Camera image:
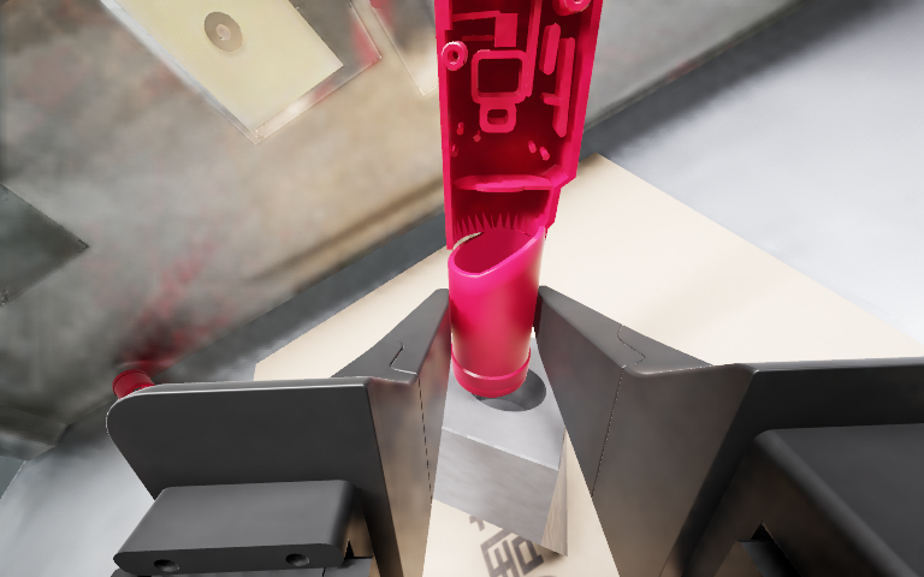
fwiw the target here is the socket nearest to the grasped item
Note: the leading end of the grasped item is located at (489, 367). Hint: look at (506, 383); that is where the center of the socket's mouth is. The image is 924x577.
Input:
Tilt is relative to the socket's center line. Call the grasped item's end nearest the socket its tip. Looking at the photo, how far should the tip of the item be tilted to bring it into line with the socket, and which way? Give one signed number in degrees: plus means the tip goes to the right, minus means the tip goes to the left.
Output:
-3°
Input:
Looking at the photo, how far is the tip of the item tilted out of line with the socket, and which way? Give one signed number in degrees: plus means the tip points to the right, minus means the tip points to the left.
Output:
3°
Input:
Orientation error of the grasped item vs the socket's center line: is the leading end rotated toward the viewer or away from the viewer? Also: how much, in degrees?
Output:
Away, 14°
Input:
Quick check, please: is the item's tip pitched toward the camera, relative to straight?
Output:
No
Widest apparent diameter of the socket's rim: 81 px
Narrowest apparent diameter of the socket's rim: 49 px
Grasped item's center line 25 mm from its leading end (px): (491, 313)
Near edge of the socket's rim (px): (503, 410)
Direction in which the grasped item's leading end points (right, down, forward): [0.02, 0.81, 0.59]
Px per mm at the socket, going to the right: 2.8
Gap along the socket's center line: 6.1 mm
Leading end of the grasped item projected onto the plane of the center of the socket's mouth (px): (487, 382)
